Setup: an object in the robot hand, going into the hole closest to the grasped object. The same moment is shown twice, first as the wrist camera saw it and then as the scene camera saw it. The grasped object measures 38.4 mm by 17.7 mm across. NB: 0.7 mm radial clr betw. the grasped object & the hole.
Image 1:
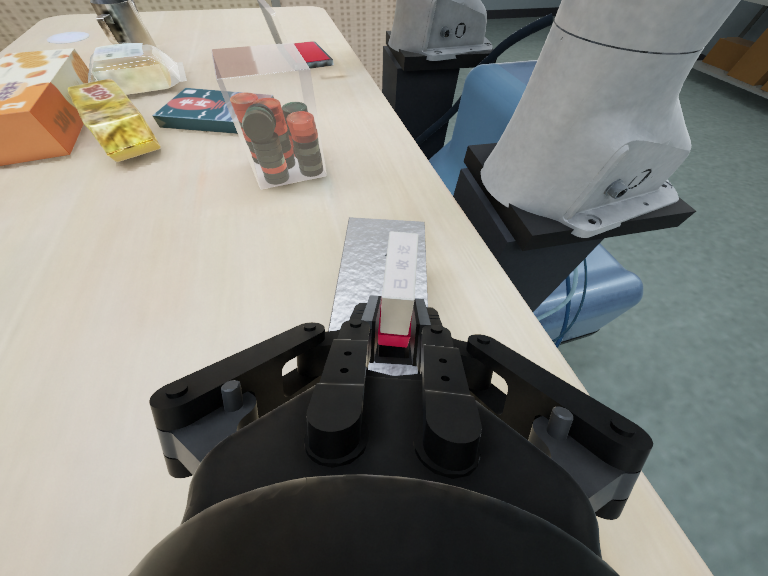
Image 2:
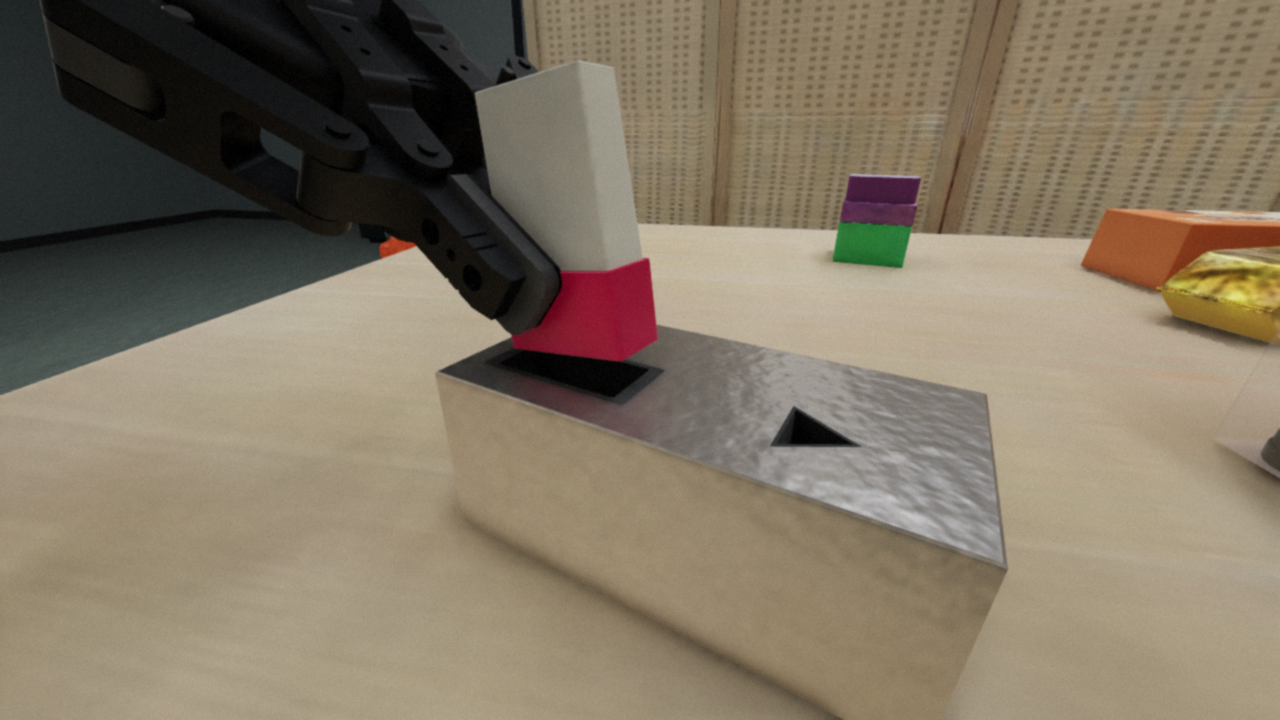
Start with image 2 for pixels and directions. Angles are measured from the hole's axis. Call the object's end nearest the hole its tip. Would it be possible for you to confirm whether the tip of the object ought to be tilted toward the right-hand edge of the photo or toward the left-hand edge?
It ought to be tilted toward the left-hand edge.
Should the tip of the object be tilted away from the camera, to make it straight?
Yes
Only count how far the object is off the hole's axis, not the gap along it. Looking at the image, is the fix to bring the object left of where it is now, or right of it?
The fix is to bring it left.
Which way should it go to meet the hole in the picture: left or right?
Left
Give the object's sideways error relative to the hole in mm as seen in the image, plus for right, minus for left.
+3 mm
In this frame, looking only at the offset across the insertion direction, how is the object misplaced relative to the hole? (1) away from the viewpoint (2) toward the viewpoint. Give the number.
2
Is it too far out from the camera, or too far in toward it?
Too far in toward the camera, 2 mm.
